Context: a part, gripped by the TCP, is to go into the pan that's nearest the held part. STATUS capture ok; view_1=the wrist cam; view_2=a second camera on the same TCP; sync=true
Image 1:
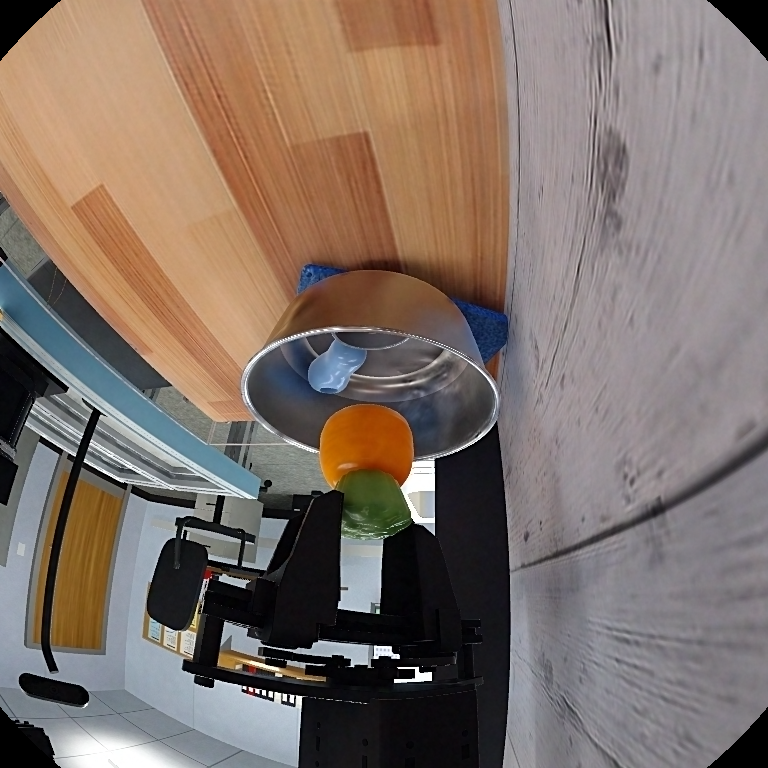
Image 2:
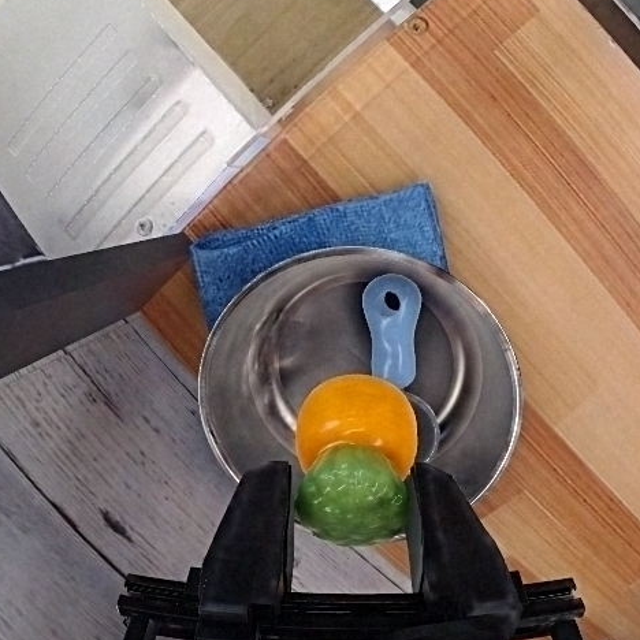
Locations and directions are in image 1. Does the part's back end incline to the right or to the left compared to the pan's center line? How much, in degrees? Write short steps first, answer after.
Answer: Leading end at [366, 429]
30 mm back along its center line: [366, 489]
If it were straight, that would be at [361, 496]
The difference has a component of 3.8 px to the right
At about 2.57 px/mm, that's 3.8 / 2.57 = 1.5 mm
Its back end leans asin(1.5 / 30) = 3° that way, so its leading end points to the left
So: 3° right
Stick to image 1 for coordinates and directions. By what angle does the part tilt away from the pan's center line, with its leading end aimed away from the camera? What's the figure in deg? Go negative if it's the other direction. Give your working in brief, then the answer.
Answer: If it were straight, the part would be seen about 64° from end-on
It's seen about 51° from end-on
Its back end leans 64 - 51 = 13° nearer to the camera, so its leading end points further from the camera
So: +13
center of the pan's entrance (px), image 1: [368, 416]
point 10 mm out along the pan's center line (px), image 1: [366, 436]
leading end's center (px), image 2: [357, 415]
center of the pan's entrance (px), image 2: [358, 411]
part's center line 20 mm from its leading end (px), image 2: [356, 454]
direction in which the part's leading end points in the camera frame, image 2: [-0.02, -0.30, 0.95]
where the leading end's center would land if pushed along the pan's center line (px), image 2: [358, 408]
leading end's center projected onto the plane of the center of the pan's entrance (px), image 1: [367, 417]
